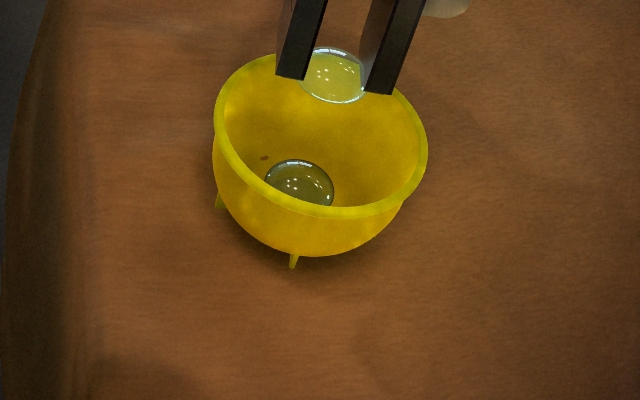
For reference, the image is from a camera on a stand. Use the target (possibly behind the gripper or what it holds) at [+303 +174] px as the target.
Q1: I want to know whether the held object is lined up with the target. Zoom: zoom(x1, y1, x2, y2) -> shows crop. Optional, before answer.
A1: zoom(190, 0, 420, 230)
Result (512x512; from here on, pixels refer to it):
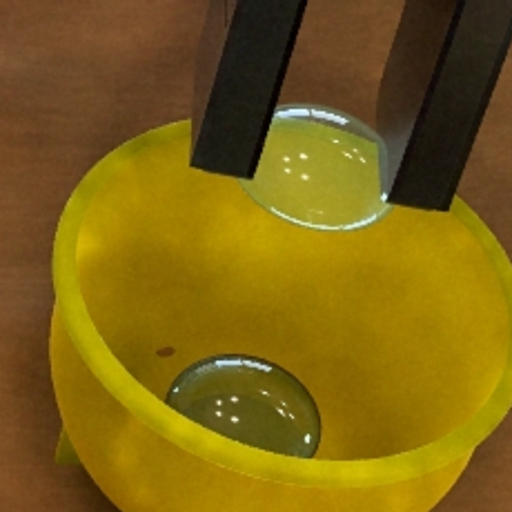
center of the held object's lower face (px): [310, 185]
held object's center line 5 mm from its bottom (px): [321, 153]
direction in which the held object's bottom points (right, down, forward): [-0.25, 0.70, 0.67]
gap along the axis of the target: 35.3 mm
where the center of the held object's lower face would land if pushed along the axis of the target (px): [244, 377]
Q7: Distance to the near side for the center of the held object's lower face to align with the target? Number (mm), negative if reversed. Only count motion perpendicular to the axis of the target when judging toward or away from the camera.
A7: 1.4
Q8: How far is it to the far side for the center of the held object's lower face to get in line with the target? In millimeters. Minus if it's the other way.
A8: -1.4
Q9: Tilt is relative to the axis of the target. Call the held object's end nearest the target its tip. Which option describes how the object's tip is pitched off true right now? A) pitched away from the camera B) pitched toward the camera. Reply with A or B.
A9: B
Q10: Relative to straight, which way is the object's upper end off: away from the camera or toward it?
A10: Its upper end is off away from the camera.
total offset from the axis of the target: 2.1 mm
